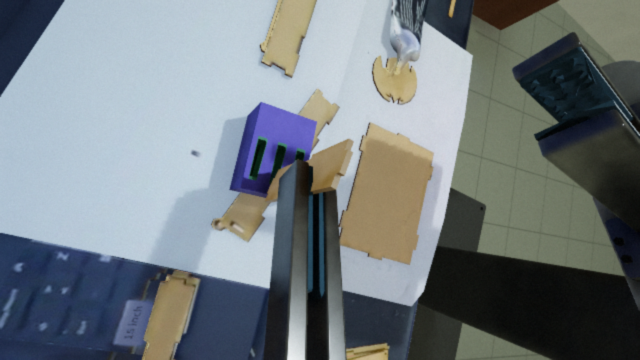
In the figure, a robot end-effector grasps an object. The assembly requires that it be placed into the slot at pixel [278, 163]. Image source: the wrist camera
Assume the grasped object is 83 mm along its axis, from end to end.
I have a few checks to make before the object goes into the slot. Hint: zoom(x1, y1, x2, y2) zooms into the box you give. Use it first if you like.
zoom(220, 110, 350, 240)
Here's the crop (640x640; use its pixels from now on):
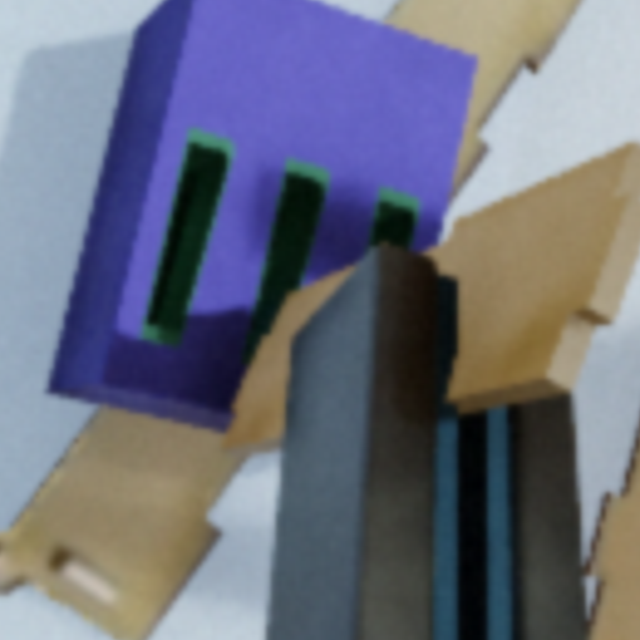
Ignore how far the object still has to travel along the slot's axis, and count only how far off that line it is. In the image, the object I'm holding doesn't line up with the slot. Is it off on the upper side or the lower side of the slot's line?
lower
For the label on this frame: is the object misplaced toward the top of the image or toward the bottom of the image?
Bottom
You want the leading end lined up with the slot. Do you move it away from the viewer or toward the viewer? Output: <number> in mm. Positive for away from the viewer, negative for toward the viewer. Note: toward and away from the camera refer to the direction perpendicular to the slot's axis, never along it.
8.2
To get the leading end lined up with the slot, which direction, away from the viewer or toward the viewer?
Away
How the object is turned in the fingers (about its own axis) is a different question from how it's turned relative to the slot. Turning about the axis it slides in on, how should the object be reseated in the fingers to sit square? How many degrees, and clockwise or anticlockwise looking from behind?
13.3 degrees anticlockwise
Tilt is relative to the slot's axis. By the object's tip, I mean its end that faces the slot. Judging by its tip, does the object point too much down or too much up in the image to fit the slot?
down
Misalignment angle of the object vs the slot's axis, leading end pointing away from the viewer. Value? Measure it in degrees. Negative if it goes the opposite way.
-3.3
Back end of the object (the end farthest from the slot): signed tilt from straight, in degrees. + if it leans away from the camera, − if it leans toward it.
3.3°
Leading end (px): (255, 377)
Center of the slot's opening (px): (287, 265)
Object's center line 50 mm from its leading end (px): (432, 319)
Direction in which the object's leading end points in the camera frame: [-0.46, 0.13, 0.88]
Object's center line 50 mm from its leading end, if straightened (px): (413, 357)
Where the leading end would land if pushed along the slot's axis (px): (249, 378)
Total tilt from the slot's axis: 4.8 deg
